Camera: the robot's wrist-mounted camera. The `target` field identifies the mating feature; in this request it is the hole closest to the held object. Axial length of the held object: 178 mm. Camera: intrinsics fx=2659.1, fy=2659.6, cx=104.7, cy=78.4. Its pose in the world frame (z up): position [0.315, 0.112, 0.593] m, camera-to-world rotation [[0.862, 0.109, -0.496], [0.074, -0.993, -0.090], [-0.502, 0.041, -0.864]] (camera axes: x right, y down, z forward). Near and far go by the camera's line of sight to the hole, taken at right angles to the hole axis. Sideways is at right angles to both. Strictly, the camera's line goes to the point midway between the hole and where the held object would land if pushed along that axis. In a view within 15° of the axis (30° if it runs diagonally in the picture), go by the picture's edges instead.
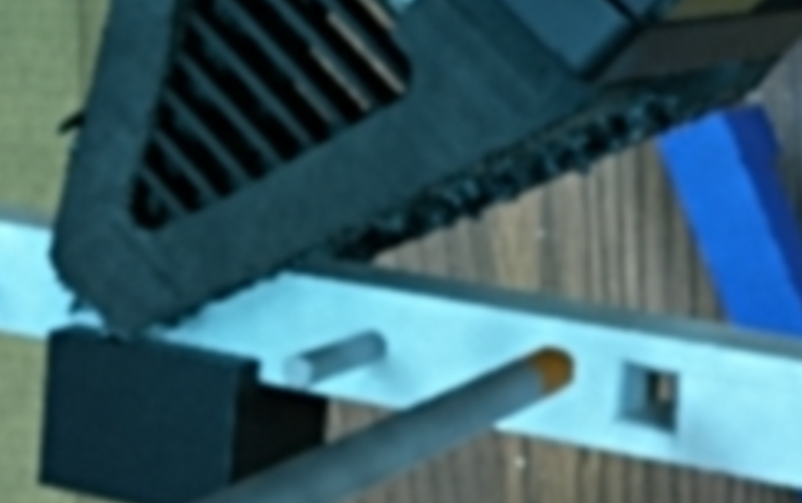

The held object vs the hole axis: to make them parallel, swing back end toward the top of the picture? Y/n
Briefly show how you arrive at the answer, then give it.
Leading end at (565, 363)
50 mm back along its center line: (385, 449)
If it were straight, that would be at (375, 434)
The difference has a component of 16.8 px toward the bottom of the picture
At about 10.91 px/mm, that's 16.8 / 10.91 = 1.5 mm
Its back end leans asin(1.5 / 50) = 2° that way, so its leading end points toward the top of the picture
Answer: Yes

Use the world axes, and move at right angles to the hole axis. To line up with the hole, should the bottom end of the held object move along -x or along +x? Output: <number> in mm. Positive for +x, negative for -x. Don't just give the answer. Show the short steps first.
Move toward the bottom of the picture ≈ 6.8 mm, along [0.51, -0.86, 0.00]
Move to the far side ≈ -2.3 mm, along [-0.86, -0.51, 0.00]
x: 6.8 × 0.51 + -2.3 × -0.86 = 5.4 mm
Answer: +5.4

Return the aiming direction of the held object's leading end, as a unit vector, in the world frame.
[-0.02, 0.02, -1.00]

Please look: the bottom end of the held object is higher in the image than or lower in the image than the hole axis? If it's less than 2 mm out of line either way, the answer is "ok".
Higher

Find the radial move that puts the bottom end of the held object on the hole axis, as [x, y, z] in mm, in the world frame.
[5.4, -4.7, 0.0]

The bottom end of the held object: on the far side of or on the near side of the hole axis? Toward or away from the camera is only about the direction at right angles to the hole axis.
Far side

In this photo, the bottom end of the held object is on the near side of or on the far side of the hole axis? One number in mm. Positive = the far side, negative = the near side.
+2.3

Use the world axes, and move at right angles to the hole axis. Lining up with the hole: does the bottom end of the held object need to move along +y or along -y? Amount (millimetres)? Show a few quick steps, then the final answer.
Move toward the bottom of the picture ≈ 6.8 mm, along [0.51, -0.86, 0.00]
Move to the far side ≈ -2.3 mm, along [-0.86, -0.51, 0.00]
y: 6.8 × -0.86 + -2.3 × -0.51 = -4.7 mm
Answer: -y, 4.7 mm
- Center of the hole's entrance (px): (646, 397)
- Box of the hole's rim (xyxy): [617, 365, 676, 429]
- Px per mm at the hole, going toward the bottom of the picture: 9.0
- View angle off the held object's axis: 22 degrees
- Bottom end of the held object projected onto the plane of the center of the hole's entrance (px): (604, 348)
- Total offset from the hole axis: 7.2 mm
